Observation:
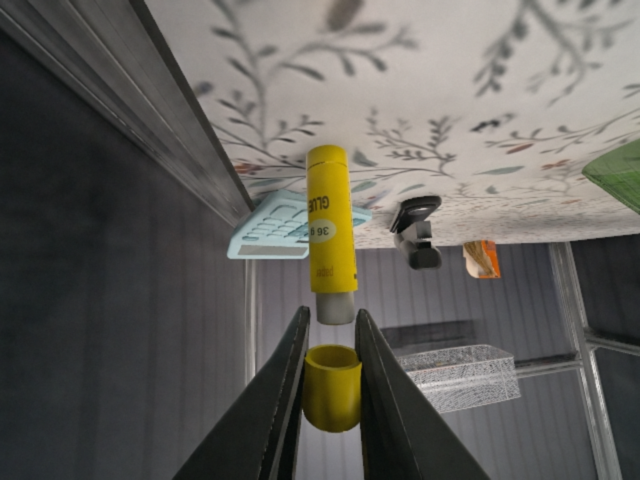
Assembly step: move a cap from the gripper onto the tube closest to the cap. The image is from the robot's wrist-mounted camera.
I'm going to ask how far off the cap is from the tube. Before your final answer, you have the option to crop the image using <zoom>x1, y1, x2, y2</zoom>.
<zoom>240, 310, 400, 470</zoom>
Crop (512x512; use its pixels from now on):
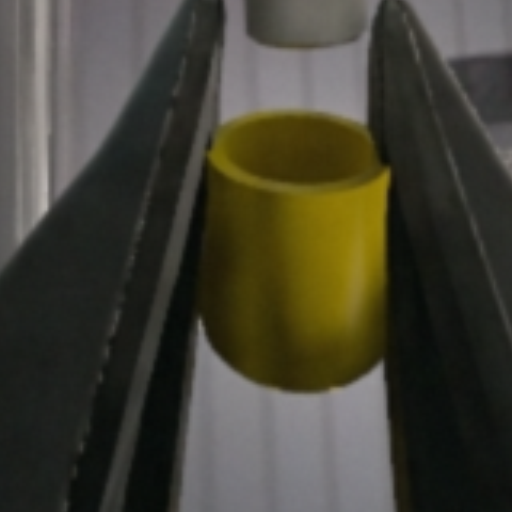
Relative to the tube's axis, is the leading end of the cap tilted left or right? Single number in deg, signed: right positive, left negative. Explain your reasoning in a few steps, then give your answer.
Leading end at (298, 146)
20 mm back along its center line: (296, 302)
If it were straight, that would be at (307, 305)
The difference has a component of 10.4 px left
At about 7.41 px/mm, that's 10.4 / 7.41 = 1.4 mm
Its tail end leans asin(1.4 / 20) = 4° that way, so its leading end points right
So: 4
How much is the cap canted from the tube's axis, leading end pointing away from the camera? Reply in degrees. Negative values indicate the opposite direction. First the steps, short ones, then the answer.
Leading end at (298, 146)
20 mm back along its center line: (296, 302)
If it were straight, that would be at (307, 305)
The difference has a component of 3.2 px away from the camera
At about 4.83 px/mm, that's 3.2 / 4.83 = 0.7 mm
Its tail end leans asin(0.7 / 20) = 2° that way, so its leading end points towards the camera
So: -2
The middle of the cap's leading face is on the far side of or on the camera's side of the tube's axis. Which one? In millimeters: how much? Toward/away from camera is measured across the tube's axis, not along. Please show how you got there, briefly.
Leading end at (298, 146), tube at (306, 34)
Gap along the axis ≈ 11.8 mm
Pushed straight on, it lands at (293, 56)
Its miss has a component of 21.6 px towards the camera
Scale that way ≈ 1.73 px/mm
Offset = 21.6 / 1.73 = 12.5 mm
So: camera's side, 12.5 mm
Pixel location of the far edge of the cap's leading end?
(297, 109)
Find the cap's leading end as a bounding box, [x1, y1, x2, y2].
[205, 109, 392, 194]
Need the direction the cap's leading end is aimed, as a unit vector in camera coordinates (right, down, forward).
[0.02, -0.99, 0.11]
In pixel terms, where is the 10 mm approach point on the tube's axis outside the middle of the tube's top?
(310, 100)
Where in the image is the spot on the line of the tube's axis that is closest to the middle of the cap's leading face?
(311, 112)
